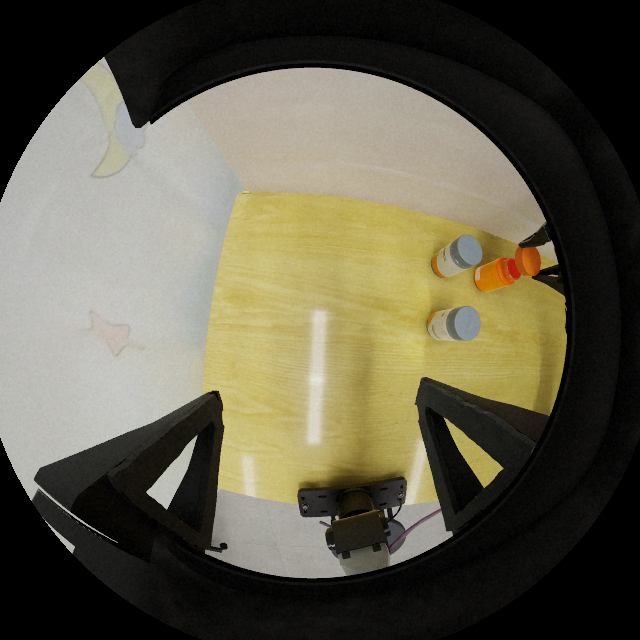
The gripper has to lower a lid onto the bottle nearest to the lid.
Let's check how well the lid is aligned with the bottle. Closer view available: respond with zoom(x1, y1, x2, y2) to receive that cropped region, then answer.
zoom(460, 210, 560, 310)
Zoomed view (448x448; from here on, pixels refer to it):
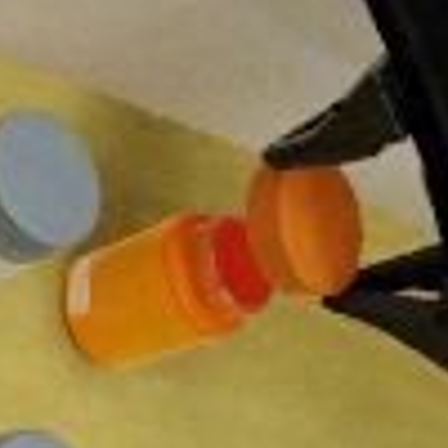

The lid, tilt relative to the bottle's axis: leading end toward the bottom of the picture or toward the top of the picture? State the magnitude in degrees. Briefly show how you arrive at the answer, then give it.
Leading end at (289, 226)
10 mm back along its center line: (308, 224)
If it were straight, that would be at (308, 219)
The difference has a component of 5.0 px toward the bottom of the picture
At about 2.9 px/mm, that's 5.0 / 2.9 = 1.7 mm
Its tail end leans asin(1.7 / 10) = 10° that way, so its leading end points toward the top of the picture
Answer: up, 10 degrees

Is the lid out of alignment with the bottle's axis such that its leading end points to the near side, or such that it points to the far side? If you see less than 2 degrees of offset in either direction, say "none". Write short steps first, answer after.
If it were straight, the lid would be seen about 53° from end-on
It's seen about 48° from end-on
Its tail end leans 53 - 48 = 5° to the near side, so its leading end points to the far side
Answer: far side
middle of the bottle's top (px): (243, 262)
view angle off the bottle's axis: 50 degrees
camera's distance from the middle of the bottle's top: 44.9 cm
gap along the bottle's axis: 32.0 mm
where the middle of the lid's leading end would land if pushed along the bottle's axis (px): (232, 248)
